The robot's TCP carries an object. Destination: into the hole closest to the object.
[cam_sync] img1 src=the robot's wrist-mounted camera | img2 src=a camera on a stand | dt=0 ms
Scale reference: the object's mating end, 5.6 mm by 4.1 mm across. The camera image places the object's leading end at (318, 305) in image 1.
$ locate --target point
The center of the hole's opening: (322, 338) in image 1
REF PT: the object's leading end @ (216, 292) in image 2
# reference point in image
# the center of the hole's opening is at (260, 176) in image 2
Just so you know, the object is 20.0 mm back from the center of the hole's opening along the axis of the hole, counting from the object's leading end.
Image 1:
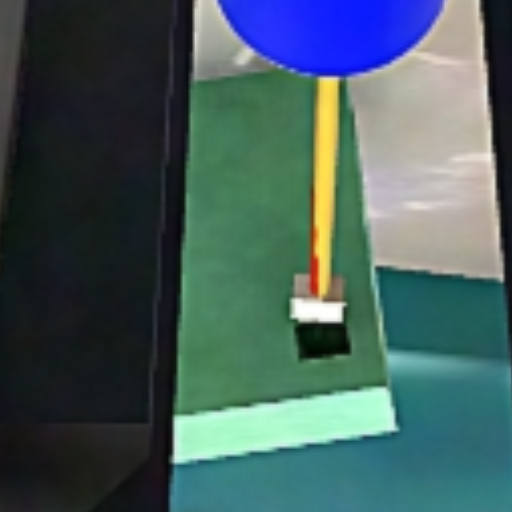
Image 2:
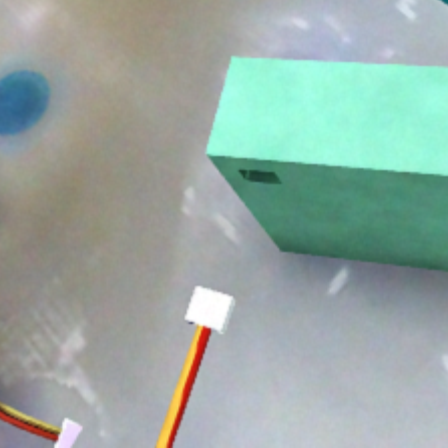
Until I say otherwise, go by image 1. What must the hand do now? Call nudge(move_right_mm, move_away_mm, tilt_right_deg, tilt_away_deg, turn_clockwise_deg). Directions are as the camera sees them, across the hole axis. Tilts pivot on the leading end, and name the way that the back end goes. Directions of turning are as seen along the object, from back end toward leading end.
nudge(-0.6, 3.4, -6, 3, -10)
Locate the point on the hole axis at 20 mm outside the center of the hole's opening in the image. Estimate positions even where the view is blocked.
(304, 280)
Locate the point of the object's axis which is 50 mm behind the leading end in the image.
(324, 130)
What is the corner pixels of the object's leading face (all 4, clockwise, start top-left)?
(294, 289), (343, 292), (342, 322), (292, 319)
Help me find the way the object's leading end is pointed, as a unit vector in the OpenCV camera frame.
[-0.01, 0.51, 0.86]
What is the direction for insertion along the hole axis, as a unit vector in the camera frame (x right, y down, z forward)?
[0.10, 0.52, 0.85]
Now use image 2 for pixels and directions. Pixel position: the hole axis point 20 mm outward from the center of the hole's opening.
(231, 300)
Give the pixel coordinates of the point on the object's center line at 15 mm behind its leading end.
(179, 395)
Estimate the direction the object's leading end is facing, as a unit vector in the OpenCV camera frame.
[0.31, -0.81, 0.49]
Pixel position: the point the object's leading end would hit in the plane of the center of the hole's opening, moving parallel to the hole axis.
(247, 168)
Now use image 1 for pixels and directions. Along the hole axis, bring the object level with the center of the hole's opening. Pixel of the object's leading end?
(334, 362)
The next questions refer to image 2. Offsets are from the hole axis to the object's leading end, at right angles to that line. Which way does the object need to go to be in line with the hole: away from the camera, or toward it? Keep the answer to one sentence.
It needs to go away from the camera.
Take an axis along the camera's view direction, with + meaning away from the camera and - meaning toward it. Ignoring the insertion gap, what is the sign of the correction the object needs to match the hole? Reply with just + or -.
+
